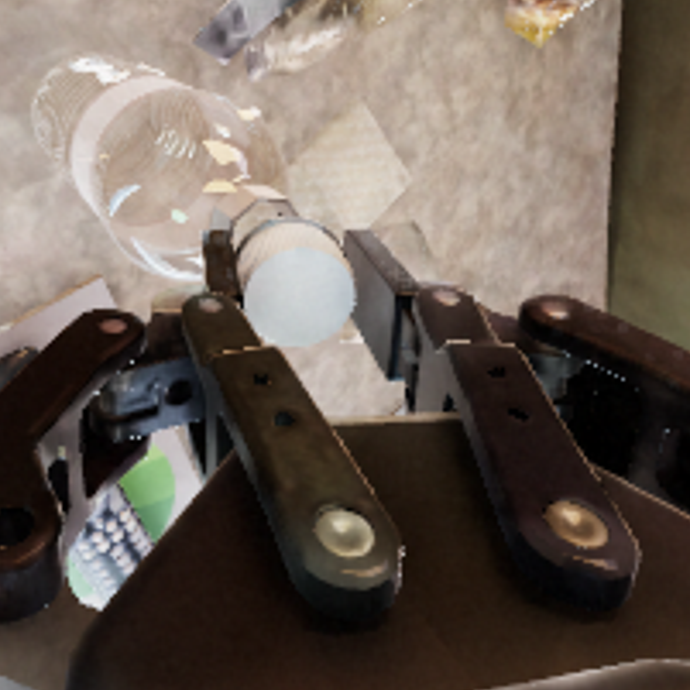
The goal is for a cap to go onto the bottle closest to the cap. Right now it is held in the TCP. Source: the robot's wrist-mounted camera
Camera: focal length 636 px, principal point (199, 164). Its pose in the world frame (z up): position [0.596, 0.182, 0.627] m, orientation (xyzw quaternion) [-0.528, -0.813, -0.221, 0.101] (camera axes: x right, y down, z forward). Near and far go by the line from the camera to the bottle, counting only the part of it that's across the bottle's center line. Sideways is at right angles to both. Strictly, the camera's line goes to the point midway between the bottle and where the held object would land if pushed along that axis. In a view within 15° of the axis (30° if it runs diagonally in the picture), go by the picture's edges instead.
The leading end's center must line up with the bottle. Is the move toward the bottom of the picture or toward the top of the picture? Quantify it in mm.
up, 3.0 mm
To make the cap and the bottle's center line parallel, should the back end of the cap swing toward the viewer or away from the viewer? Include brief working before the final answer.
Leading end at (287, 269)
10 mm back along its center line: (294, 287)
If it were straight, that would be at (308, 285)
The difference has a component of 7.8 px toward the viewer
At about 3.09 px/mm, that's 7.8 / 3.09 = 2.5 mm
Its back end leans asin(2.5 / 10) = 14° that way, so its leading end points away from the viewer
=> away
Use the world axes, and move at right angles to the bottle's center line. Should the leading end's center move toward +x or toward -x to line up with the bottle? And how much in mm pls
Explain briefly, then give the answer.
Move toward the bottom of the picture ≈ -3.0 mm, along [0.97, -0.23, 0.00]
Move away from the viewer ≈ -5.7 mm, along [0.23, 0.97, 0.00]
x: -3.0 × 0.97 + -5.7 × 0.23 = -4.2 mm
=> -x, 4.2 mm
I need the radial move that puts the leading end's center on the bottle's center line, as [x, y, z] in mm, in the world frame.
[-4.3, -4.9, 0.0]
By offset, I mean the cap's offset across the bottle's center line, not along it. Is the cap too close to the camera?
No.
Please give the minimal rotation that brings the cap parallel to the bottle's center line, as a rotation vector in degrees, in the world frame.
[-18, -11, 0]
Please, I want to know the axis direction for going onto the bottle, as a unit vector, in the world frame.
[0.00, 0.00, -1.00]
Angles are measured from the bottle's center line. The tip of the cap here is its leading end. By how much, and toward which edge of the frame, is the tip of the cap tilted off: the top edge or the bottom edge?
15° toward the top edge
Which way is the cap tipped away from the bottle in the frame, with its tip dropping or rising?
rising
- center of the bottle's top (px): (265, 238)
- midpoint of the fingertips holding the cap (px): (286, 263)
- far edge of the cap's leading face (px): (327, 303)
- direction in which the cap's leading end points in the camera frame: [-0.04, -0.30, 0.95]
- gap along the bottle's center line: 8.2 mm
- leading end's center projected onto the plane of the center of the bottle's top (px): (272, 257)
